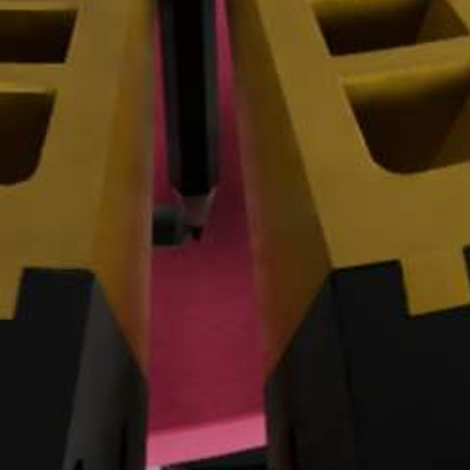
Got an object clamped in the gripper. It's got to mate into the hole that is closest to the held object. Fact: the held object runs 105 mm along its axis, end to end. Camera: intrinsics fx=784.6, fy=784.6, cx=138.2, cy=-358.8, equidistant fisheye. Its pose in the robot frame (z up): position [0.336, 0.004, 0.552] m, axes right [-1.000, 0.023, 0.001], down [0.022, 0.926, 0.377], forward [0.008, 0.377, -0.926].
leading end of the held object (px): [196, 239]
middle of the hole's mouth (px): [166, 226]
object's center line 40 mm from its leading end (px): [188, 33]
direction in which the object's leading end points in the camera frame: [0.06, 1.00, 0.05]
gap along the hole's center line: 0.0087 m
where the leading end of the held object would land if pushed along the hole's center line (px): [192, 259]
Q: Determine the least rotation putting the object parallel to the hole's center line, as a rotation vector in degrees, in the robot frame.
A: [-19, 1, -5]
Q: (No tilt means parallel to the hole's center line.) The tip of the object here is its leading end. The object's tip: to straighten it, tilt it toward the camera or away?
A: Away, by 18°.
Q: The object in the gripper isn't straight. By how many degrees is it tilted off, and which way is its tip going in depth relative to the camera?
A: 18°, tip toward the camera
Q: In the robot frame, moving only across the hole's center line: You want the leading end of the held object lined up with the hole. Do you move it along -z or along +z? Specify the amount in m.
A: -z, 0.0066 m
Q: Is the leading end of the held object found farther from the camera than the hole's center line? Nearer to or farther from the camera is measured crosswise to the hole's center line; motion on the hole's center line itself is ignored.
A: no
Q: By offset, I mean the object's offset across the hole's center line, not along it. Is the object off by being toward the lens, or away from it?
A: Toward the lens, 5.8 mm.
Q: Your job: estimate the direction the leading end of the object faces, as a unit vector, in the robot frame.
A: [-0.04, 0.94, 0.33]
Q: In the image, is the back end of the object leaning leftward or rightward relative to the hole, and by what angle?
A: Leftward, 8°
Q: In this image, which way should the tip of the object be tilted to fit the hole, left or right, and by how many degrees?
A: Left, 8 degrees
